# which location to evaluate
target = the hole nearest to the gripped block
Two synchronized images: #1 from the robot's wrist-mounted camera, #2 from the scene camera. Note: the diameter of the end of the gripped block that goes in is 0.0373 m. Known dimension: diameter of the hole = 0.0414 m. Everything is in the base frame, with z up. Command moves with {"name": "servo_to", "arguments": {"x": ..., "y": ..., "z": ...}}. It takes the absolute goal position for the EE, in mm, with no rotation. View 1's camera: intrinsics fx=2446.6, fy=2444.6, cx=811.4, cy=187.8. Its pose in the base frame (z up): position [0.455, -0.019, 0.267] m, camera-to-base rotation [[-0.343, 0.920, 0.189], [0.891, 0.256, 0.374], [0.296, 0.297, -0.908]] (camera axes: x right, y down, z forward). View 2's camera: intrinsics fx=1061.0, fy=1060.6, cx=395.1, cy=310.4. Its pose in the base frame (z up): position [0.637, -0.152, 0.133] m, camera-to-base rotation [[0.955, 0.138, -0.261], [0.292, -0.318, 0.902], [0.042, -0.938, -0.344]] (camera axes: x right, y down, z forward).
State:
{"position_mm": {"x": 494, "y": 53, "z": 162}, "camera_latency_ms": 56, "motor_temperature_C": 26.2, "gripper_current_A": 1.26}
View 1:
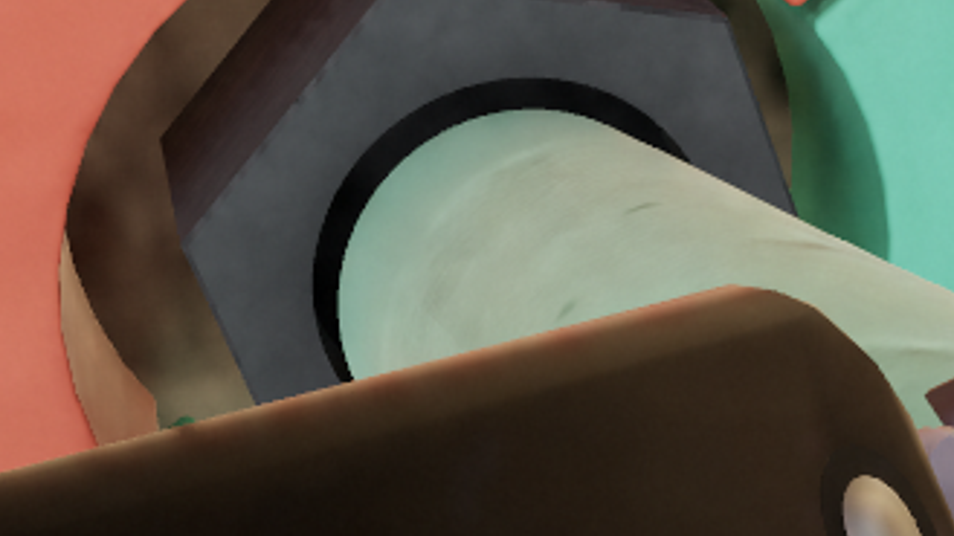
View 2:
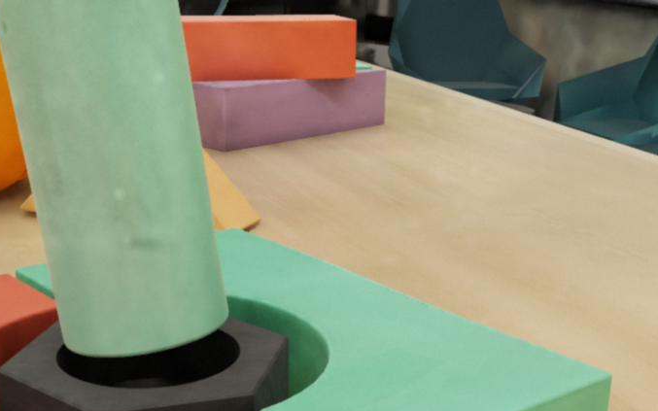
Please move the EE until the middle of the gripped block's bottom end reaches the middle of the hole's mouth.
{"name": "servo_to", "arguments": {"x": 494, "y": 54, "z": 156}}
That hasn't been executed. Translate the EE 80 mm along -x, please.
{"name": "servo_to", "arguments": {"x": 414, "y": 53, "z": 162}}
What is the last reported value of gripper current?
1.26 A
